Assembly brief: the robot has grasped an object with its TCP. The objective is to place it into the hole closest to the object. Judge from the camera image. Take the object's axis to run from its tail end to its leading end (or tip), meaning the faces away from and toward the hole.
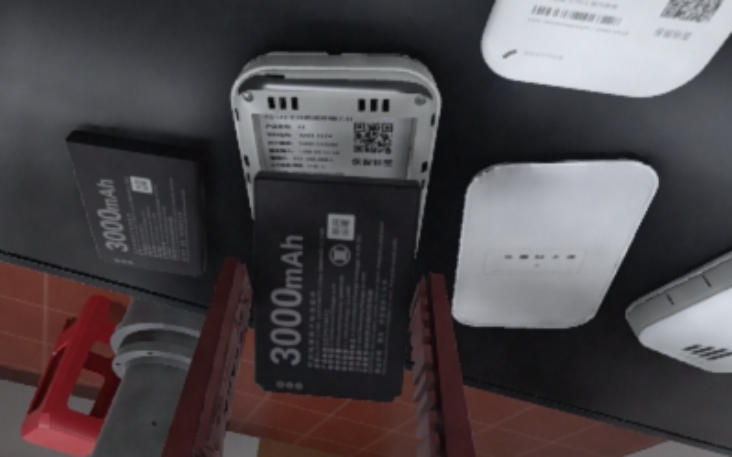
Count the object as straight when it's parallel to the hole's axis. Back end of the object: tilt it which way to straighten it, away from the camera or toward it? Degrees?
Away from the camera, 23°
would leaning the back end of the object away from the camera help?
yes
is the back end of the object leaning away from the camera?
no
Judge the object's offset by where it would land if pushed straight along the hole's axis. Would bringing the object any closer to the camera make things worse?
No
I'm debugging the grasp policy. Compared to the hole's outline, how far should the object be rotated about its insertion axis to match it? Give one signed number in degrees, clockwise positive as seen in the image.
-2°
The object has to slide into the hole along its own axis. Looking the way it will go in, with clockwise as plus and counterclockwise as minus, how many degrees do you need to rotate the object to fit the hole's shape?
-2°
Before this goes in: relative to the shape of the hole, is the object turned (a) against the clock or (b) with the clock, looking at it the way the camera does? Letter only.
b
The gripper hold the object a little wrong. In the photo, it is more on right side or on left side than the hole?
Right side
